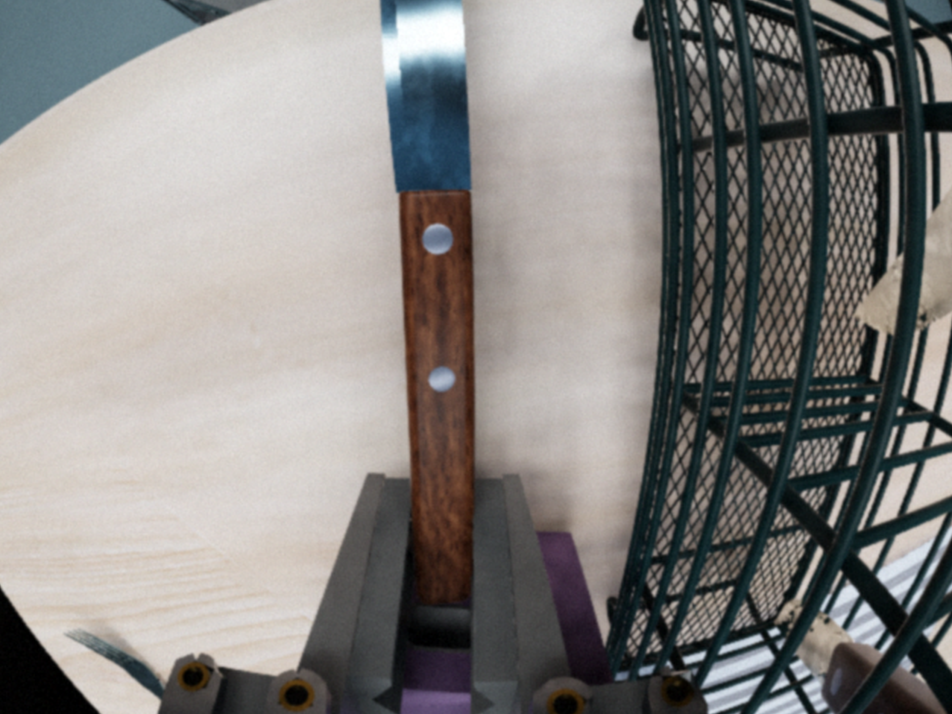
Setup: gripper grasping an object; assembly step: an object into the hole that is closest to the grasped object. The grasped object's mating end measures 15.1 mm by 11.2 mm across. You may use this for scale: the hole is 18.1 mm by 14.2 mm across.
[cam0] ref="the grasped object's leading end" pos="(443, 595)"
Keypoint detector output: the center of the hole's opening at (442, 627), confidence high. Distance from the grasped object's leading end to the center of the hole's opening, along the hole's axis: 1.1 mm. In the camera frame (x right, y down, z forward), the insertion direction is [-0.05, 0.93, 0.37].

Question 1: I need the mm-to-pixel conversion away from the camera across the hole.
2.8
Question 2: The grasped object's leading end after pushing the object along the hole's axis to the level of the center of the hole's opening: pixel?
(443, 598)
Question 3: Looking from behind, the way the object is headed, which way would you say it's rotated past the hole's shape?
Counterclockwise.
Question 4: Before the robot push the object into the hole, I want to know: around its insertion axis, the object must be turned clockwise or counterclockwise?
Clockwise
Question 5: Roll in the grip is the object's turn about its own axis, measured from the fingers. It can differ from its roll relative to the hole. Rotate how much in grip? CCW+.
-7°
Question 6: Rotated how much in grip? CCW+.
+7°
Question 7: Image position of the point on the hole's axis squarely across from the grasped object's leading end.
(443, 624)
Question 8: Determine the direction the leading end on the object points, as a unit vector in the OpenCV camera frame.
[0.04, 0.93, 0.37]
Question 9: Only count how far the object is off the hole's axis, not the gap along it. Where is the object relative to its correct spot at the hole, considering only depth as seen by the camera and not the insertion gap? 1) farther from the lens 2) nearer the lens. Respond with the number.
1
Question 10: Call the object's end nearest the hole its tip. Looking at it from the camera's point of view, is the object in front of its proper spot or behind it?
behind
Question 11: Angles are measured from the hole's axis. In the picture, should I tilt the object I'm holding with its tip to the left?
Yes
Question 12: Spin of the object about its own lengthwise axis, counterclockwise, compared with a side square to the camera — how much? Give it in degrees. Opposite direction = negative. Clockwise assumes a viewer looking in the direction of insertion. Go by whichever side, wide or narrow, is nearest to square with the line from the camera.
5
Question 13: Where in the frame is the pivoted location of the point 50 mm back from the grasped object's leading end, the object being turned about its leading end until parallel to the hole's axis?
(461, 427)
